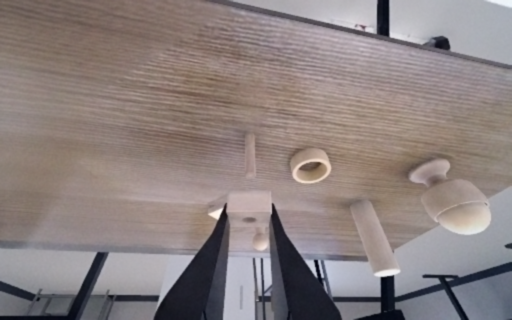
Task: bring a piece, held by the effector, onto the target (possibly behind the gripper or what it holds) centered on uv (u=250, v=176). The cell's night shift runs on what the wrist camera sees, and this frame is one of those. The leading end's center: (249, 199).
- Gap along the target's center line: 20.5 mm
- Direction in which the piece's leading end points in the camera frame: [-0.01, -0.80, 0.60]
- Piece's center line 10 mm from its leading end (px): (249, 212)
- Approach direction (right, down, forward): [-0.03, -0.73, 0.68]
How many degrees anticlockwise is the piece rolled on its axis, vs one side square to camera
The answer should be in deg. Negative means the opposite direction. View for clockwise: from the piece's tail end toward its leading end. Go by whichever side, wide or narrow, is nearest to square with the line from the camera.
0.5
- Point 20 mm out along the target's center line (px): (250, 197)
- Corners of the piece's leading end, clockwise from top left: (227, 190), (271, 190), (268, 207), (230, 207)
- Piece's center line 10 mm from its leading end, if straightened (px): (249, 211)
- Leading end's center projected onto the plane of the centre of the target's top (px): (249, 177)
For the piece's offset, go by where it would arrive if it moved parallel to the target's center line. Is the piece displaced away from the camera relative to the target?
Yes
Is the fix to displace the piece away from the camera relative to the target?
No
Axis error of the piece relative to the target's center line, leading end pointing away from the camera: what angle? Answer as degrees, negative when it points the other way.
-5.9
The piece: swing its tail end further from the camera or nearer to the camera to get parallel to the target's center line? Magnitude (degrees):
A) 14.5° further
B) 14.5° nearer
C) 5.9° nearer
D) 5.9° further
C
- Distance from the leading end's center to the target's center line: 2.5 mm
